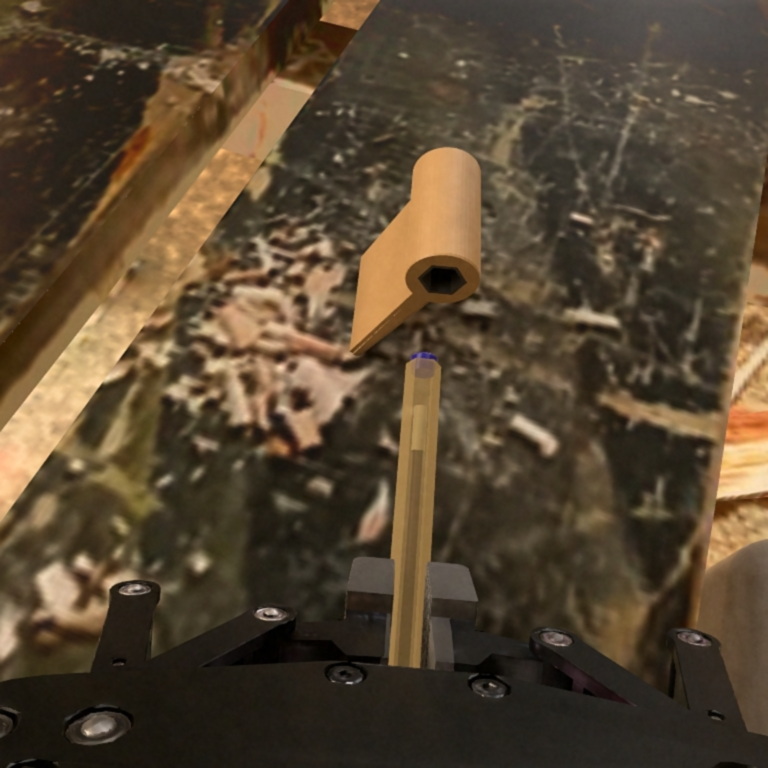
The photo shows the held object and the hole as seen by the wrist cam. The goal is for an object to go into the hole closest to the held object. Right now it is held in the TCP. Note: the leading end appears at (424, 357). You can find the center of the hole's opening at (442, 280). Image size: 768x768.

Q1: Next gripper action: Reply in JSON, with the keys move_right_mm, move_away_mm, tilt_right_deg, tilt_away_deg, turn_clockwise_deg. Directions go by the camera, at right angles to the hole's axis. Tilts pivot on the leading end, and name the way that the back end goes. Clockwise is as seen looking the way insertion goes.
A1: {"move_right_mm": 3.3, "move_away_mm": -4.3, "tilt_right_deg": 1, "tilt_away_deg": -7, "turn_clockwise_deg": 0}
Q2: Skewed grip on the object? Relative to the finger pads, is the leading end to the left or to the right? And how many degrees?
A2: 0°
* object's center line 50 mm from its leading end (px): (408, 591)
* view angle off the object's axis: 63°
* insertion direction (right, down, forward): [0.08, -0.86, 0.51]
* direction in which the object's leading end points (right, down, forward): [0.09, -0.91, 0.41]
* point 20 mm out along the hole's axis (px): (439, 352)
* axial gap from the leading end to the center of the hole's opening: 18.5 mm
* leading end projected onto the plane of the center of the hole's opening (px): (427, 291)
